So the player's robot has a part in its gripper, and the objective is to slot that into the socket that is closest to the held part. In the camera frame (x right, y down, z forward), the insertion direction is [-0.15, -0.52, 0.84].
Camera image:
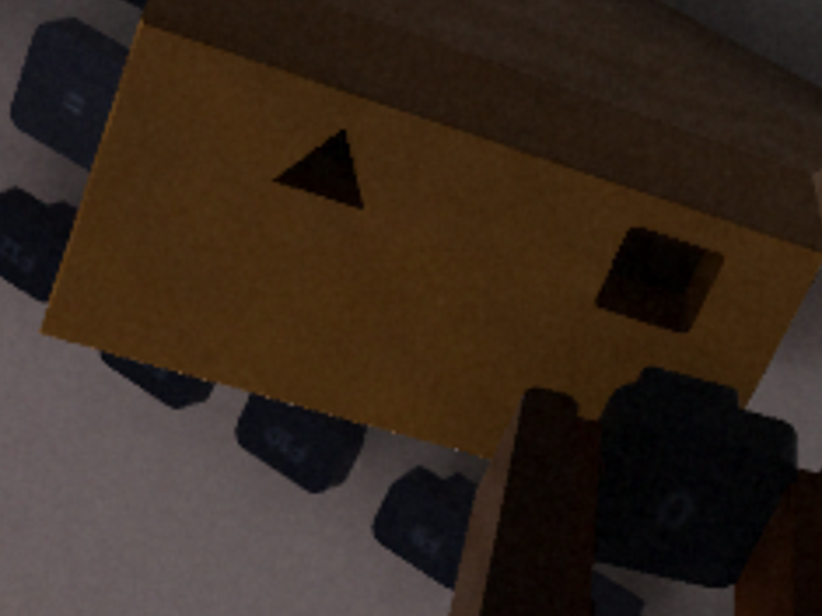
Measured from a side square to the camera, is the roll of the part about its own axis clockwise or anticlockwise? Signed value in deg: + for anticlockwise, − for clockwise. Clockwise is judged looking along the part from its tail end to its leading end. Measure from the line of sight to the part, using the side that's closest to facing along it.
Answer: -25
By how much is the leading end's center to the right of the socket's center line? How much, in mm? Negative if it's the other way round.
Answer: 0
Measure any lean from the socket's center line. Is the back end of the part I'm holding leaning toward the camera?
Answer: No.
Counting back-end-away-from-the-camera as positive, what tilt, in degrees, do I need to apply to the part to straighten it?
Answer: -4 degrees
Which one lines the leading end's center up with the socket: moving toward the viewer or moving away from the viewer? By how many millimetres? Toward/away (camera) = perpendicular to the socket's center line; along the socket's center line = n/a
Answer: Toward, 1 mm
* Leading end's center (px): (674, 414)
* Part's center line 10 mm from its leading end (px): (679, 495)
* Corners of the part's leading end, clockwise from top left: (644, 363), (741, 389), (702, 463), (607, 438)
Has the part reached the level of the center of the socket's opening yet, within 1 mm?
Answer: No
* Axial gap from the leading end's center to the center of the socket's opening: 20 mm
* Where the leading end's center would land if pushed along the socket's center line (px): (663, 285)
